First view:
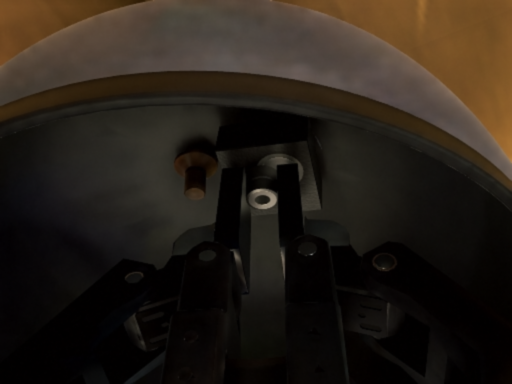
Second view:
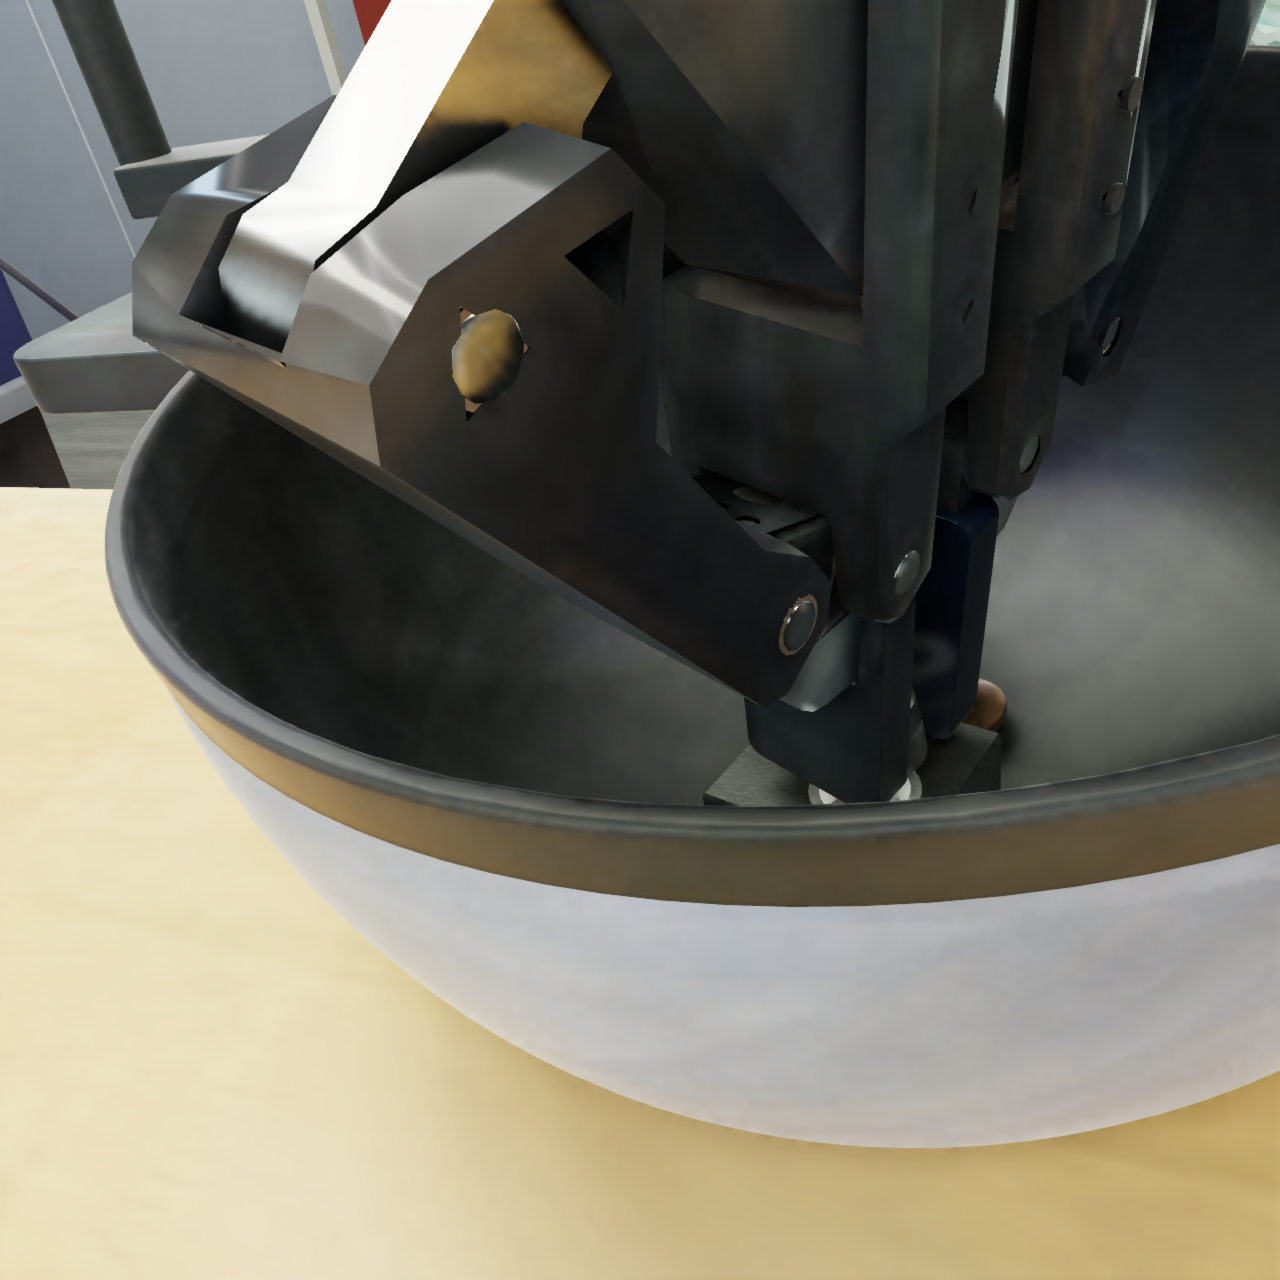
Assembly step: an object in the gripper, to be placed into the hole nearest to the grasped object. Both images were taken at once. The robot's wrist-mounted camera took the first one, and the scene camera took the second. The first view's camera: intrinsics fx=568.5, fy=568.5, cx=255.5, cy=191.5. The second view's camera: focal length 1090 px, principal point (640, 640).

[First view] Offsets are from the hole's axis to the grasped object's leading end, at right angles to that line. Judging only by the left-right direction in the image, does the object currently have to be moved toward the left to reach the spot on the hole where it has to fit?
No
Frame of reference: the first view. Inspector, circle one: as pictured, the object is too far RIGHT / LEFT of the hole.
Left
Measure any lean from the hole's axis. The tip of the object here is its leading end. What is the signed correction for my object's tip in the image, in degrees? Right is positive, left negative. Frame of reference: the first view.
5°
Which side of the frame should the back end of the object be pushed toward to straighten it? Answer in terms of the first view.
Left
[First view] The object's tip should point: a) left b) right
b
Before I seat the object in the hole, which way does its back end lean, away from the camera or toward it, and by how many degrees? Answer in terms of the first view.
Away from the camera, by 4 degrees.
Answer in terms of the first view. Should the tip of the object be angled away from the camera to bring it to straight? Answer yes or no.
yes
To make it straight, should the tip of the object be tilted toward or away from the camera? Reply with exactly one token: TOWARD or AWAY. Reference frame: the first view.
AWAY
